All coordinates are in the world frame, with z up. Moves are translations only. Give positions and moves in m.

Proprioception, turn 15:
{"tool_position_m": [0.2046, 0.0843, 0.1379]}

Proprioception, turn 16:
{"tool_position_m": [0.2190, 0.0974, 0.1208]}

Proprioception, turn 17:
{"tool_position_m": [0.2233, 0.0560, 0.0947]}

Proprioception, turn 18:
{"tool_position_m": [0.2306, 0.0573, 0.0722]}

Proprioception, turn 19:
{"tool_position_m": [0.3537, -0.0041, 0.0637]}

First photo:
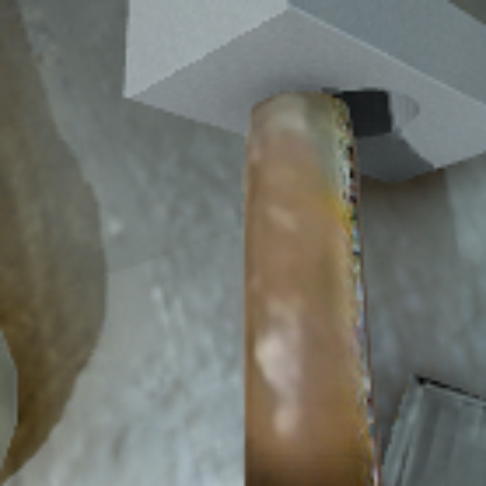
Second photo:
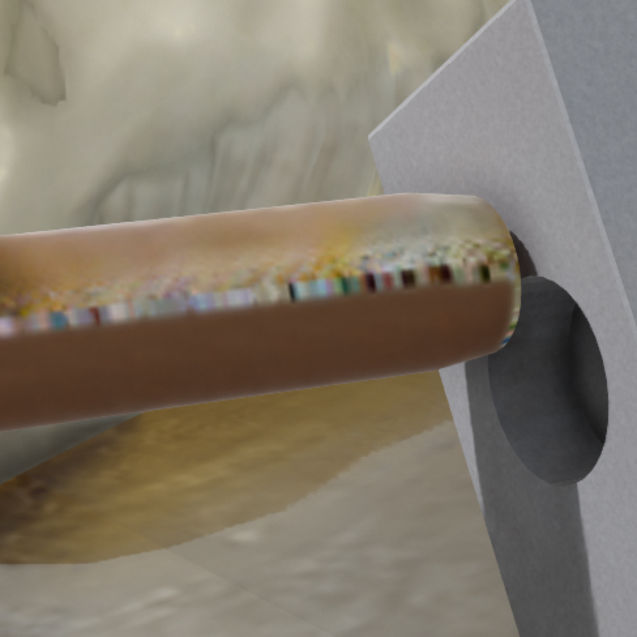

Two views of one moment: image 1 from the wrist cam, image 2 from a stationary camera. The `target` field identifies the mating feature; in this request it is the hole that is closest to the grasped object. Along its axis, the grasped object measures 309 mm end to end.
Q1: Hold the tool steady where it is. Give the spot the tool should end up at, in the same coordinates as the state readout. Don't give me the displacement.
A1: [0.3537, -0.0041, 0.0637]
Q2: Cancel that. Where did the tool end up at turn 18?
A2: [0.2306, 0.0573, 0.0722]
